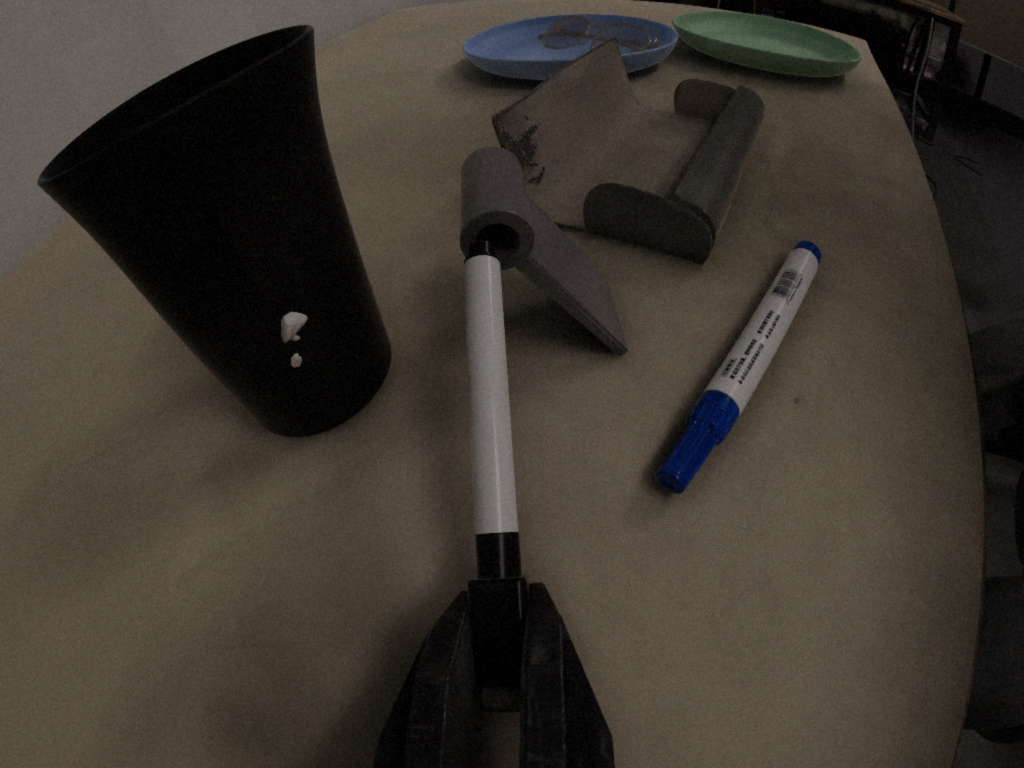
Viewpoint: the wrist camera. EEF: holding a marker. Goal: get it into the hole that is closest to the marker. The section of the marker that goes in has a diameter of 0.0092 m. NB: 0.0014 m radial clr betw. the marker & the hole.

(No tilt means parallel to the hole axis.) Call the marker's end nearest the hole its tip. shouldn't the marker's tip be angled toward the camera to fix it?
no
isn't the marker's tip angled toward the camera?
yes
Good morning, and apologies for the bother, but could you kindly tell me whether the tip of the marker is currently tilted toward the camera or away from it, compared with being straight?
Toward
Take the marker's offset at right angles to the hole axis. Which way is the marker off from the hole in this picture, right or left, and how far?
Left, 4.3 mm
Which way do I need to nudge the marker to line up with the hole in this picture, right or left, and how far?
Right, 4.3 mm
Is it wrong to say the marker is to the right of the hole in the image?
Yes
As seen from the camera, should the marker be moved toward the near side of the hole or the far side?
far
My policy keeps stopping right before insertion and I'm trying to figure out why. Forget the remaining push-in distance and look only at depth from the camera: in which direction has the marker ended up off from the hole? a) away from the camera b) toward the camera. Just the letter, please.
b
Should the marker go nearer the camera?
No
